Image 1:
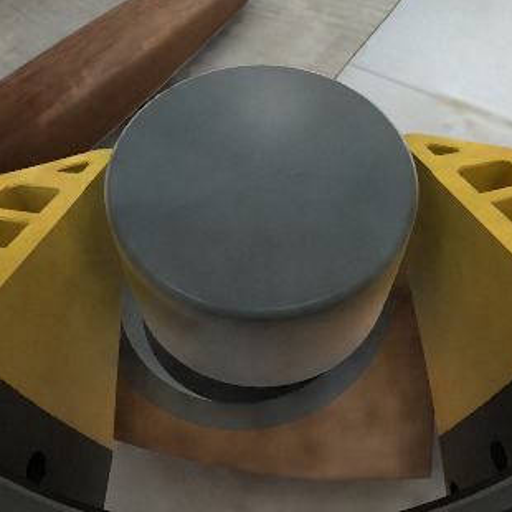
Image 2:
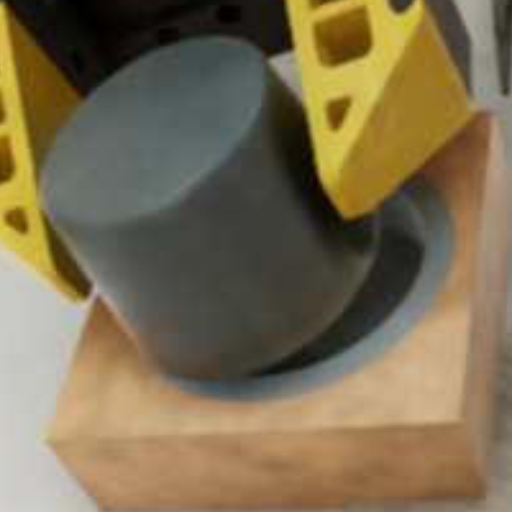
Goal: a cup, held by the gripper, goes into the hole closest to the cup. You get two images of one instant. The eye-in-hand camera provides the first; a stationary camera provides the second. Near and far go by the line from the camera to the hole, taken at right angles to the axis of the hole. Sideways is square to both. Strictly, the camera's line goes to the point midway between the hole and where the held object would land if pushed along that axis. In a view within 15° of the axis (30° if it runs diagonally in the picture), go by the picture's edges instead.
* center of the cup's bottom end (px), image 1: (260, 266)
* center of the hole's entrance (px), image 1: (237, 284)
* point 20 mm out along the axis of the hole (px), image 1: (219, 256)
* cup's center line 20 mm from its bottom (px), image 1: (261, 229)
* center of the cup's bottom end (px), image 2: (251, 265)
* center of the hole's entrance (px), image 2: (287, 265)
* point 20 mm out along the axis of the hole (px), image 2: (257, 198)
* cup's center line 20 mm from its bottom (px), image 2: (206, 204)
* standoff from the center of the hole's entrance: 4.7 mm
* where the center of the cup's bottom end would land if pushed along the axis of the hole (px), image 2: (259, 280)
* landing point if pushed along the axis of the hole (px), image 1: (263, 272)

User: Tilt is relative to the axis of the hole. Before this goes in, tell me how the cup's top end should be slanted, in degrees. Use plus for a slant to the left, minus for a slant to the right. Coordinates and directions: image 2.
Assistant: -9°

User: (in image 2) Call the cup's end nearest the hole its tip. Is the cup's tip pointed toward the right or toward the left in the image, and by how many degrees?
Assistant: Toward the right, 9°

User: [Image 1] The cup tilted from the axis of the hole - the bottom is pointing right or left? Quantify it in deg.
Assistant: 9° left

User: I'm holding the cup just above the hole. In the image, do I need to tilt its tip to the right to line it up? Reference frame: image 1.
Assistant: Yes
